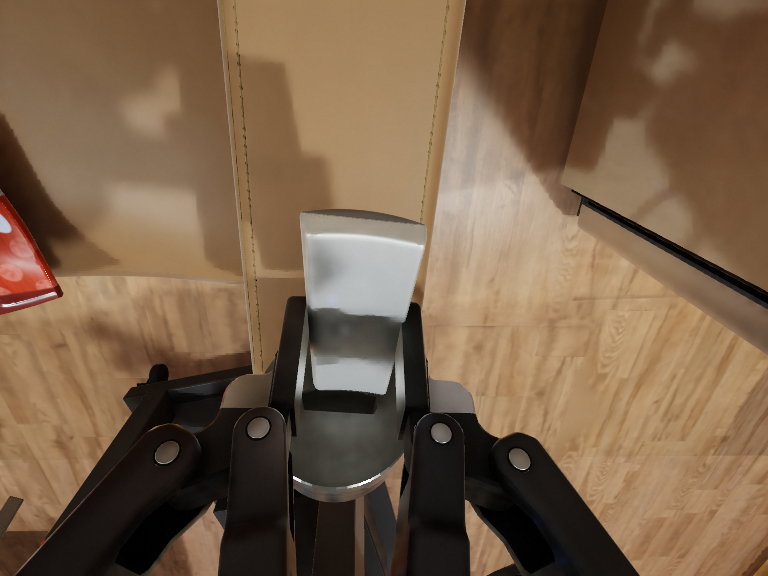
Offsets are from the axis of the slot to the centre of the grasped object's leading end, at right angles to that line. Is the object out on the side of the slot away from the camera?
Yes
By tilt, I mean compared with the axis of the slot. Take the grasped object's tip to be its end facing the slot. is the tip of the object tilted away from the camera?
no
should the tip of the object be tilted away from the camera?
yes
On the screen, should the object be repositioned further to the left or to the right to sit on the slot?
It should be repositioned further to the left.
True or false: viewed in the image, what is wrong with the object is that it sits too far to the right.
True
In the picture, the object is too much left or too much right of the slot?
Too much right
